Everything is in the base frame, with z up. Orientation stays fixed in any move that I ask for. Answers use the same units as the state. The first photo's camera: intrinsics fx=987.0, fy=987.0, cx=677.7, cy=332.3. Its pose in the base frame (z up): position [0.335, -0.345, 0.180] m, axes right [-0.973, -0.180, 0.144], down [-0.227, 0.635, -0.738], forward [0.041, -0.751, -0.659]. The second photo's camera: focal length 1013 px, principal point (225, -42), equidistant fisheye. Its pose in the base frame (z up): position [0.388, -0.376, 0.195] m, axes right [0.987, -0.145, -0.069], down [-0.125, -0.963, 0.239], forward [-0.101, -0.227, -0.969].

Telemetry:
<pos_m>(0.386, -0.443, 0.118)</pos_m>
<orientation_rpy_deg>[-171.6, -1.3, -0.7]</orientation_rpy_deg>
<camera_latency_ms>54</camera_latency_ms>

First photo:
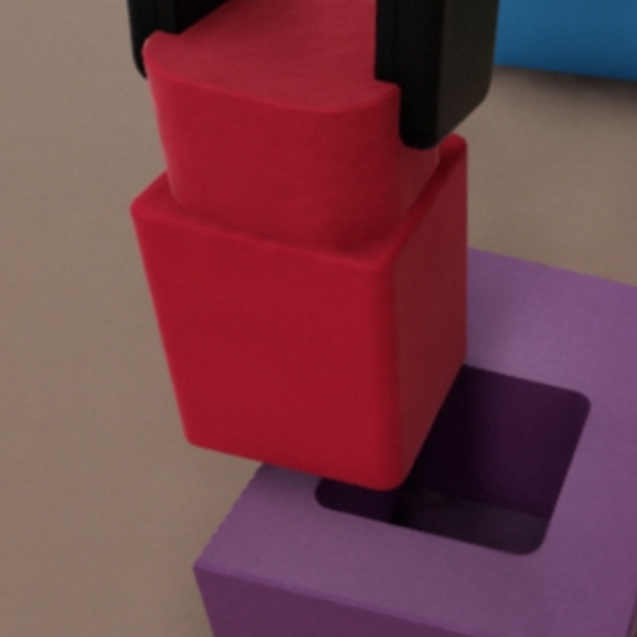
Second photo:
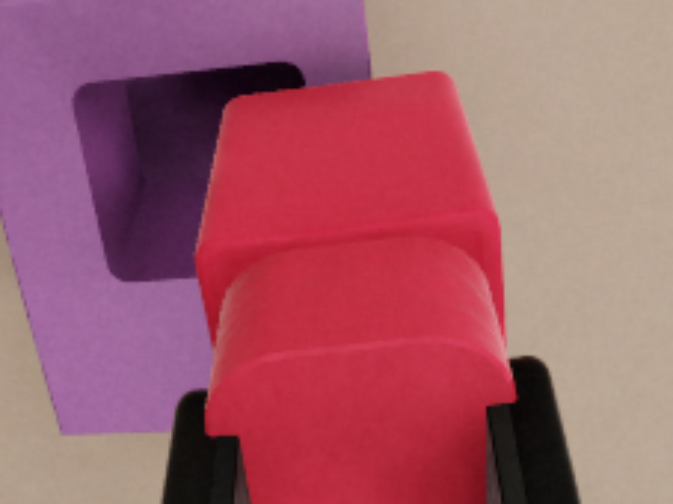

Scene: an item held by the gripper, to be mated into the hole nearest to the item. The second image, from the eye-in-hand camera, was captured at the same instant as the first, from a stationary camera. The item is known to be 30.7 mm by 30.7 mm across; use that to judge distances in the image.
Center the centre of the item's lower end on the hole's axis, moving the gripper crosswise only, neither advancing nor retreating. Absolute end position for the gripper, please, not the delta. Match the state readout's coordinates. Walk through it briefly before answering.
Now at (0.386, -0.443, 0.118)
Move by (-0.020, 0.003, 0.000)
x: 0.386 - 0.020 = 0.366
y: -0.443 + 0.003 = -0.440
z: 0.118 + 0.000 = 0.118
=> (0.366, -0.440, 0.118)
